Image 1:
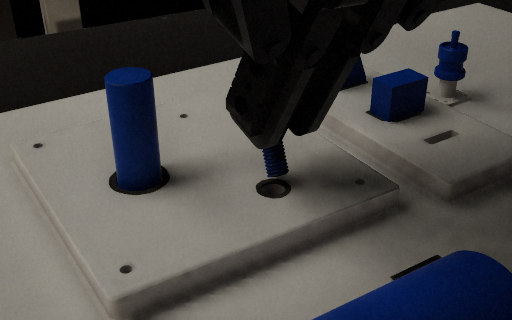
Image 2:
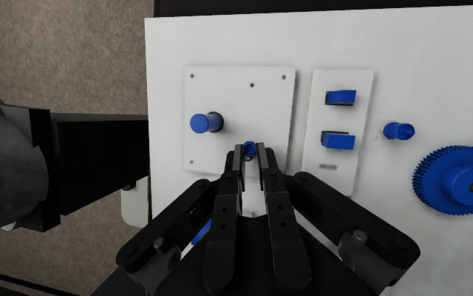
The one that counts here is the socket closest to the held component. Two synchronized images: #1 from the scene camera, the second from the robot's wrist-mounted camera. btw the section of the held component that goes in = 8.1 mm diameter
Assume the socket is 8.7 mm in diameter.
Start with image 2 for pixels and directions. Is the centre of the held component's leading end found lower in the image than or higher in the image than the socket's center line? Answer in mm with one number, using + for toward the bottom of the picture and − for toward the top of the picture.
-2

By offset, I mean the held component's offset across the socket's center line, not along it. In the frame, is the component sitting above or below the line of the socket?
Above

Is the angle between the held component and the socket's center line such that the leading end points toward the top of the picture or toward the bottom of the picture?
down

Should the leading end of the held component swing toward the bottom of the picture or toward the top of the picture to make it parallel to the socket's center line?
up

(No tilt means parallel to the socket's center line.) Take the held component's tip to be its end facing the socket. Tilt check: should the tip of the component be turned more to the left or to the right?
right

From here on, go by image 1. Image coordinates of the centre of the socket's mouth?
(273, 188)

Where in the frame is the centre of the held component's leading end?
(278, 174)

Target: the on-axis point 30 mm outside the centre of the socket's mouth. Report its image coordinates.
(274, 111)

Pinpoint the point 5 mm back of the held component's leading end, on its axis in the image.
(275, 160)

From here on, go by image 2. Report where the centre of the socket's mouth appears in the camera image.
(247, 155)

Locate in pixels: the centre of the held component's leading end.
(250, 154)

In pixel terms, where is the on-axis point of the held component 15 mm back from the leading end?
(250, 151)

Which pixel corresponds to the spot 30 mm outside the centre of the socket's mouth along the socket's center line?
(243, 162)

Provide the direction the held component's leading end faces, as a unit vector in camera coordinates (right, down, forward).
[0.12, 0.22, 0.97]

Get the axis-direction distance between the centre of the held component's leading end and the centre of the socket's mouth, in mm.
3

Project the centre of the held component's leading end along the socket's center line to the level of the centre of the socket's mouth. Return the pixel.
(251, 153)

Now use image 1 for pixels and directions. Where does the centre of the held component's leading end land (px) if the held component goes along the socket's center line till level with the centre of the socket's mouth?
(277, 182)
